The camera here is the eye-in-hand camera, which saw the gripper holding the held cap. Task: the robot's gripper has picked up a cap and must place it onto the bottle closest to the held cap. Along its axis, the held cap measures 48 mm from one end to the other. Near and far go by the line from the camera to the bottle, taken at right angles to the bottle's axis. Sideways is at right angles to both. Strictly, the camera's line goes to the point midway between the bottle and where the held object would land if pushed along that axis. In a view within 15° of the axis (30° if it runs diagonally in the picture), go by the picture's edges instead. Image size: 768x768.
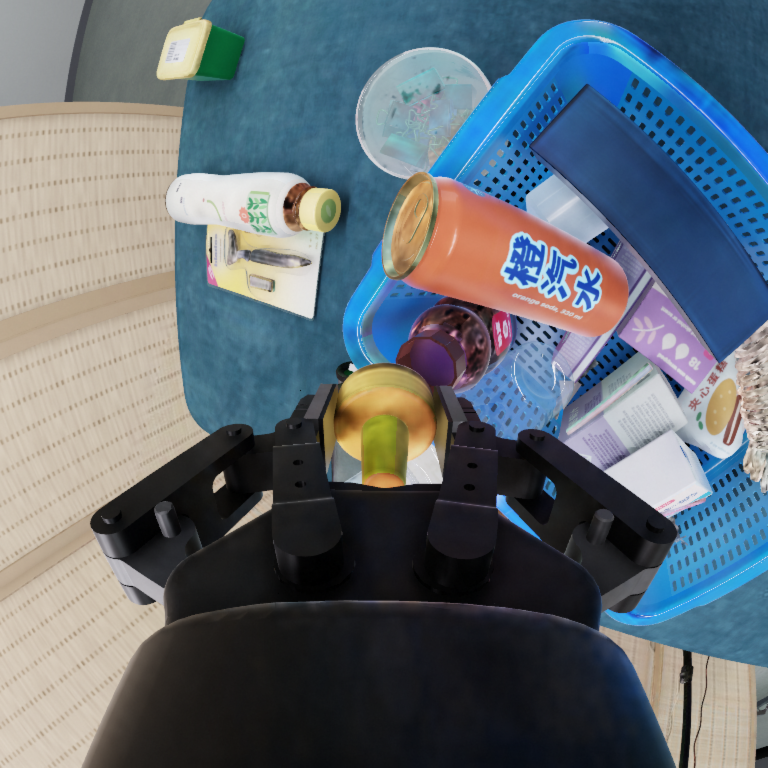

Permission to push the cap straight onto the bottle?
Not yet. Tilt the cap's back end 27° toward the top of the picture and 12° further from the camera, pivoting on its leading end. Then push it straight on.
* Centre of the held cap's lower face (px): (385, 402)
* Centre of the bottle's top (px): (425, 368)
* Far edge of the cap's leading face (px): (357, 430)
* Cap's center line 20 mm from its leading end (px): (384, 432)
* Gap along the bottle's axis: 43.4 mm
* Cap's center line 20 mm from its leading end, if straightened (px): (361, 422)
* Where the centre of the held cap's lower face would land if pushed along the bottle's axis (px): (424, 369)
